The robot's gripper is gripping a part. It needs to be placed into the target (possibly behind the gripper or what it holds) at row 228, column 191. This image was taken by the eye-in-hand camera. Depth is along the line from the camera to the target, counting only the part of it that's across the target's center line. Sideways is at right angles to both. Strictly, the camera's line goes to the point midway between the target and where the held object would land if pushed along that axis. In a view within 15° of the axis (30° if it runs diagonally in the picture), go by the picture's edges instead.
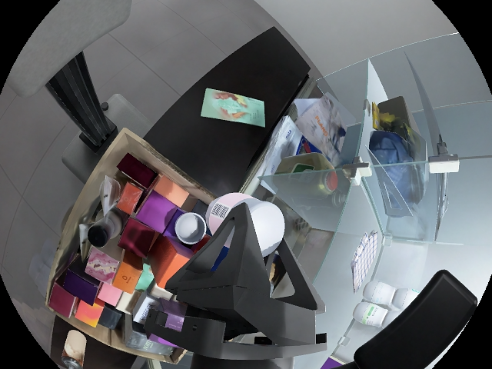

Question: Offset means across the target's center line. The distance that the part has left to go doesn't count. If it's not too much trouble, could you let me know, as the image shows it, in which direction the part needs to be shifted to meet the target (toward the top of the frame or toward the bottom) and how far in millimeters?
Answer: Toward the bottom of the frame, 36 mm
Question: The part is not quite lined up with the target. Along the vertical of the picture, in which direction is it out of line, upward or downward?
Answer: Upward
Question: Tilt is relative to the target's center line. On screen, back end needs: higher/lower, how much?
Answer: Higher, 3°
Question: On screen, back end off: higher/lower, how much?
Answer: Lower, 3°
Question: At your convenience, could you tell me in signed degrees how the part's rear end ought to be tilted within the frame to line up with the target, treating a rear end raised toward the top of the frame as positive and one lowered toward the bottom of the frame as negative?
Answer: +3°
